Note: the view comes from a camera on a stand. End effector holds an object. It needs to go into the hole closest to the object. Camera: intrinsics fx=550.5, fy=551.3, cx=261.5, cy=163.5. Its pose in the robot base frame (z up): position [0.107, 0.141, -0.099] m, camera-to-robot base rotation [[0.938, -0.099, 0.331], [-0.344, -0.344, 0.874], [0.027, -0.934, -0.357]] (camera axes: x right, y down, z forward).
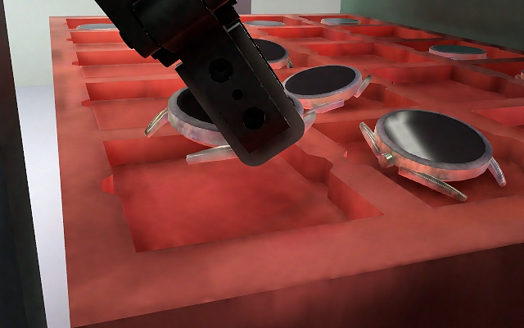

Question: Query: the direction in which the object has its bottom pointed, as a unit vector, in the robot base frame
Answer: [0.01, 0.14, -0.99]

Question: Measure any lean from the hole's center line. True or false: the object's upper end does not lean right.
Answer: false

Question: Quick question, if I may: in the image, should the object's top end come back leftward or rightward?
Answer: It should come back 1.8° leftward.

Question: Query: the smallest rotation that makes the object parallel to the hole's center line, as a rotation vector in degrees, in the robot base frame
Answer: [-8, 1, 0]

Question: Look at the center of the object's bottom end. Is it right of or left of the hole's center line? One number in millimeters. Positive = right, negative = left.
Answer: +4.0

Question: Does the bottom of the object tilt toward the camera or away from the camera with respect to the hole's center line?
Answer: Away

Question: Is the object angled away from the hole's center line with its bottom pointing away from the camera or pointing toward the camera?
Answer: Away

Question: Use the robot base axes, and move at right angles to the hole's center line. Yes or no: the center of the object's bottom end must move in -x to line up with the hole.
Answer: Yes

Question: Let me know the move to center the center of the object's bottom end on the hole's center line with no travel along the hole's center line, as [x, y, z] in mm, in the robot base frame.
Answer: [-5.7, -5.0, 0.0]

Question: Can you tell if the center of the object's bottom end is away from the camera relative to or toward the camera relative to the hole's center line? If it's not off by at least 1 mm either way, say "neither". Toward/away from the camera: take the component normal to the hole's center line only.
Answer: Away
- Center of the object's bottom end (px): (235, 129)
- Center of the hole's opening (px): (223, 172)
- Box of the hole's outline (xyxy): [91, 126, 398, 255]
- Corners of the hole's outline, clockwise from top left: (91, 141), (282, 126), (398, 213), (117, 255)
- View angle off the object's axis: 64.7°
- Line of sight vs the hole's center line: 68.1°
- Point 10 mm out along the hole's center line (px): (223, 145)
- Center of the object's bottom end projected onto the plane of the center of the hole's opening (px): (234, 166)
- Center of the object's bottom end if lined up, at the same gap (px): (223, 135)
